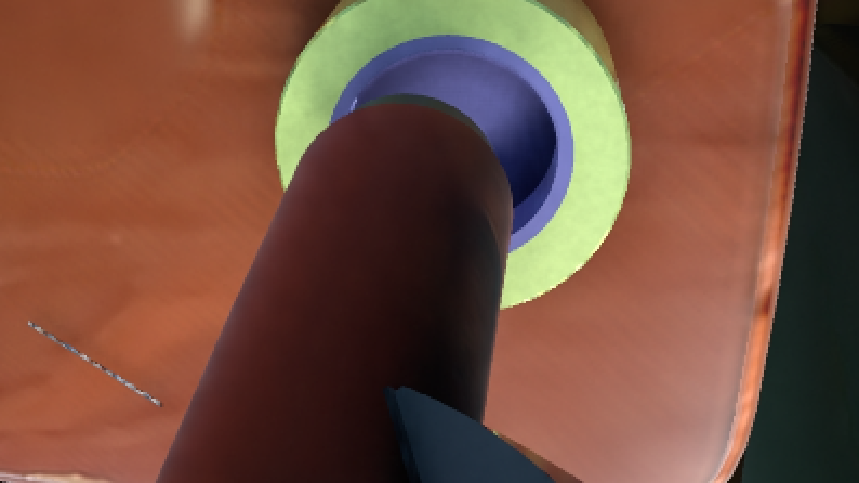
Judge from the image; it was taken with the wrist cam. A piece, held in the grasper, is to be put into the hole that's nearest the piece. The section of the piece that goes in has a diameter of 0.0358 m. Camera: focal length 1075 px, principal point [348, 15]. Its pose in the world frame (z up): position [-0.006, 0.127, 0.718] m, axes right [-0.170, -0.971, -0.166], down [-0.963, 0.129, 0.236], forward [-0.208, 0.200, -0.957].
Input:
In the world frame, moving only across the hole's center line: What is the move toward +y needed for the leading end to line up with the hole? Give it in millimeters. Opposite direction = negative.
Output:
-6
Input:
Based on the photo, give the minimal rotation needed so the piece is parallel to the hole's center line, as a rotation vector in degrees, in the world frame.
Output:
[0, -1, 0]
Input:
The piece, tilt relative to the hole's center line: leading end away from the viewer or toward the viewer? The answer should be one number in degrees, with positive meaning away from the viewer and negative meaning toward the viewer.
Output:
1
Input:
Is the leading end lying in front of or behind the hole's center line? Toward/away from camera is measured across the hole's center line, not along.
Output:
Behind
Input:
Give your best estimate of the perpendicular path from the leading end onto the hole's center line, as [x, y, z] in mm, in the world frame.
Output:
[0.0, -5.9, 0.0]
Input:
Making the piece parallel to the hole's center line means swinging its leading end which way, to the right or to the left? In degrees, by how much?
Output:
0°
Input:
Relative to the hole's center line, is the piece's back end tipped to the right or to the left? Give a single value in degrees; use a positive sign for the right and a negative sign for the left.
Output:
0
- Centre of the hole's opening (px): [447, 153]
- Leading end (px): [408, 181]
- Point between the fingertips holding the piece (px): [274, 448]
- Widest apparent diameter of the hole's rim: 217 px
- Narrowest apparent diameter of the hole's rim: 201 px
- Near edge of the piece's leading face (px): [429, 96]
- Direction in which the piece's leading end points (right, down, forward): [0.17, -0.21, 0.96]
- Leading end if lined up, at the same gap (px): [442, 177]
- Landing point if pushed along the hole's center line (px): [415, 157]
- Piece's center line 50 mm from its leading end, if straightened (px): [364, 331]
